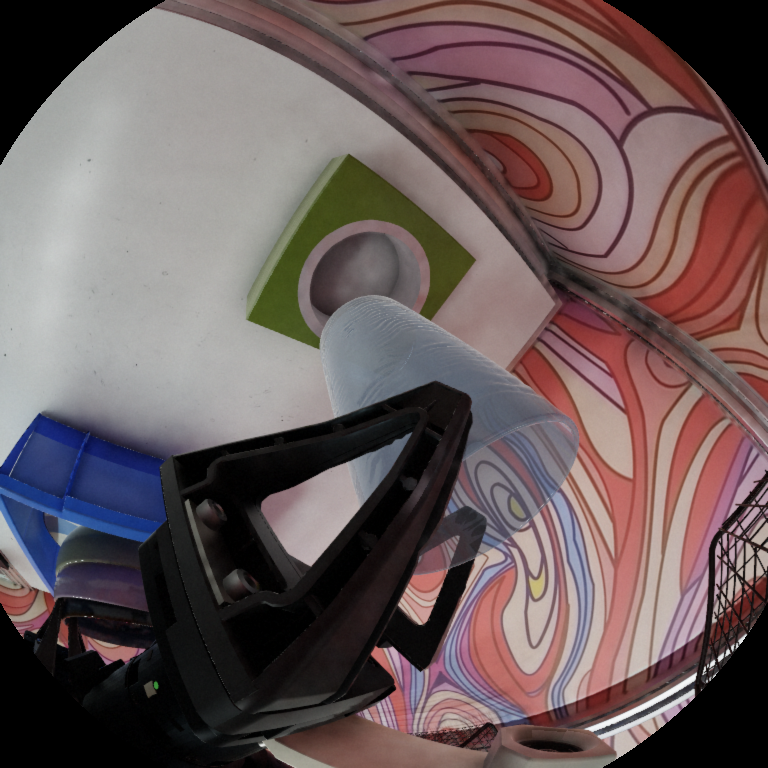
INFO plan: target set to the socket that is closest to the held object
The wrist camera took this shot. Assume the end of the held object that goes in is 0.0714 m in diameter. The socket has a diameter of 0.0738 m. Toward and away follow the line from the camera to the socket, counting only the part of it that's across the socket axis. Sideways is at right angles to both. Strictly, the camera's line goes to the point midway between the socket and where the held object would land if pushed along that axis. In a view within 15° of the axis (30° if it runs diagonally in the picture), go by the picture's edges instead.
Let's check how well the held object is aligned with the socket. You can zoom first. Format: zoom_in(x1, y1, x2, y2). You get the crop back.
zoom_in(170, 100, 610, 540)
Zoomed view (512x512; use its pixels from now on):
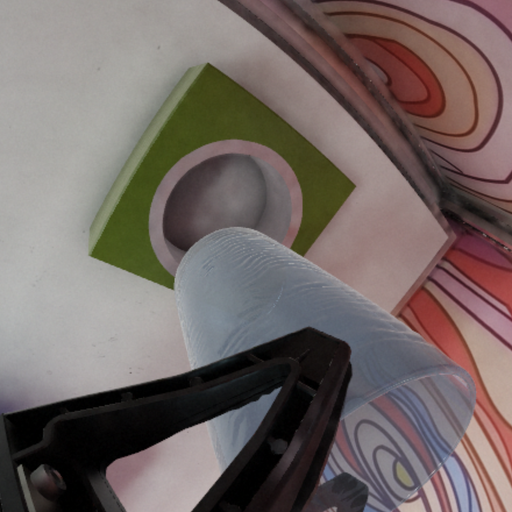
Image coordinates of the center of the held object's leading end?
(231, 282)
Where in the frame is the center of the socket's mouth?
(230, 220)
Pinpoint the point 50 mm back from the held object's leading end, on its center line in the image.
(262, 326)
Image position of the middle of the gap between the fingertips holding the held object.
(347, 429)
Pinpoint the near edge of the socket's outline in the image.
(191, 168)
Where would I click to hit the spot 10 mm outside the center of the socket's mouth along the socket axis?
(237, 226)
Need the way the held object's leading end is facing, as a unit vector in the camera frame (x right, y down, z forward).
[-0.33, -0.51, 0.80]
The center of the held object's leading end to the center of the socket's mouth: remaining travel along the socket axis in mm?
4.8 mm
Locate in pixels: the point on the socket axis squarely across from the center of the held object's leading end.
(233, 223)
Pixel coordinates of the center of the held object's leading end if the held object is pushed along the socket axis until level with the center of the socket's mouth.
(229, 278)
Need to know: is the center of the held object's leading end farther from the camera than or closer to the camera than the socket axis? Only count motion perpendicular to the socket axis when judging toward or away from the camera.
farther
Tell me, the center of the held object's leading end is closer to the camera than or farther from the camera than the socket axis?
farther
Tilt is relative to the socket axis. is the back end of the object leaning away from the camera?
no
